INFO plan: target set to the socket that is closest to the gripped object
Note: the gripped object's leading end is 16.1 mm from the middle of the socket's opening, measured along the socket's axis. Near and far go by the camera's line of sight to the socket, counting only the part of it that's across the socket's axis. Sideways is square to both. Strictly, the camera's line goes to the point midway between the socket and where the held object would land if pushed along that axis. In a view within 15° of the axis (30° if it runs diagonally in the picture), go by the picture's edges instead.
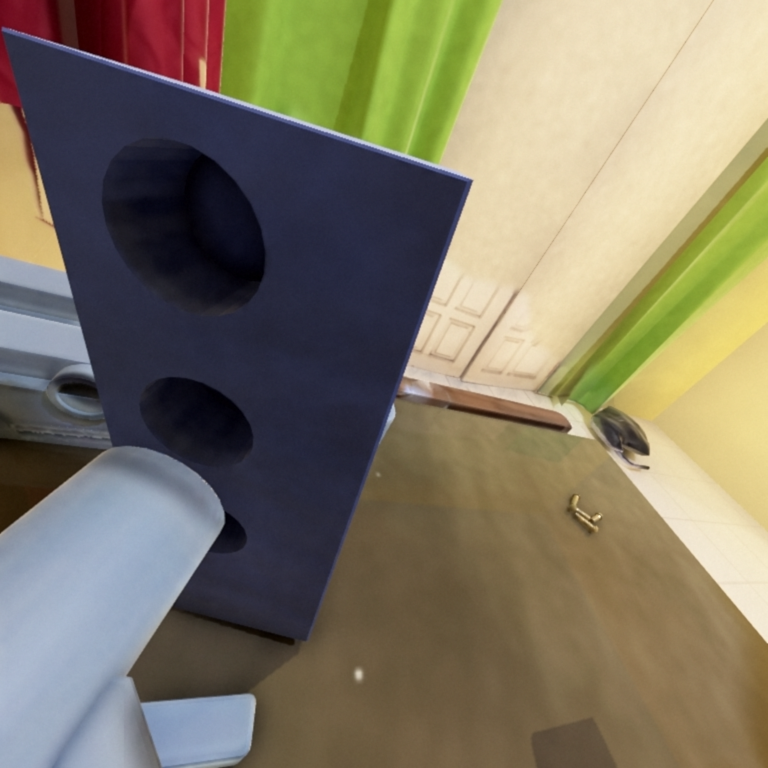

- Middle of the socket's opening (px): [197, 426]
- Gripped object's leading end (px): [163, 495]
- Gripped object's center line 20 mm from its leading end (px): [46, 624]
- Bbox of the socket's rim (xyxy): [139, 376, 253, 467]
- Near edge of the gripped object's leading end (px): [189, 465]
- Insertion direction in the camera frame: [0.12, -0.54, 0.83]
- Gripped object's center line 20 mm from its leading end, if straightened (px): [55, 627]
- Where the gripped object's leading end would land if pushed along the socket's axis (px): [213, 433]
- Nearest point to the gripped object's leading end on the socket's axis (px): [142, 487]
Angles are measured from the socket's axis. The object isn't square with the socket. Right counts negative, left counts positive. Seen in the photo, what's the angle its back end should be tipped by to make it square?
-3°
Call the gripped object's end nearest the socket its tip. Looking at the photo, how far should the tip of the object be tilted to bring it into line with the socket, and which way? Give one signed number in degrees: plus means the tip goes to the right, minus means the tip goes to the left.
-3°
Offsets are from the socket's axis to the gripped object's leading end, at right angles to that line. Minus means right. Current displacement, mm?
-3 mm
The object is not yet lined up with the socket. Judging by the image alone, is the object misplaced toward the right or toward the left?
Toward the right
